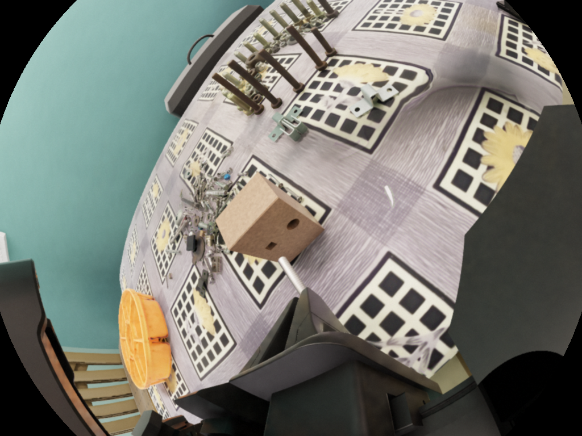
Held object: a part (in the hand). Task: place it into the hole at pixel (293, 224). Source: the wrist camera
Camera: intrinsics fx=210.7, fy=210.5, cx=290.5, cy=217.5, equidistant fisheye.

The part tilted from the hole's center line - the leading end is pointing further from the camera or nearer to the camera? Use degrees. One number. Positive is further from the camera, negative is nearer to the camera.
-5
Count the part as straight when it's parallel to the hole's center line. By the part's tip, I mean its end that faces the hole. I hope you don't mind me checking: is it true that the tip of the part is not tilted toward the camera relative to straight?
No
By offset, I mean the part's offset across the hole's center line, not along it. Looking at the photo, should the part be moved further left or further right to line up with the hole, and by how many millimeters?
Further right, 18 mm
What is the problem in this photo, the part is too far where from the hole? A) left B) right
A
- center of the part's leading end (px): x=281, y=258
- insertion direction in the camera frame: [-0.51, -0.65, 0.56]
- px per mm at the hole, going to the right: 1.5
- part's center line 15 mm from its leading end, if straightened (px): x=294, y=278
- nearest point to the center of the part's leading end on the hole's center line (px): x=307, y=242
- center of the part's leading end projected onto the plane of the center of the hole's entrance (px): x=268, y=239
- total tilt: 5 degrees
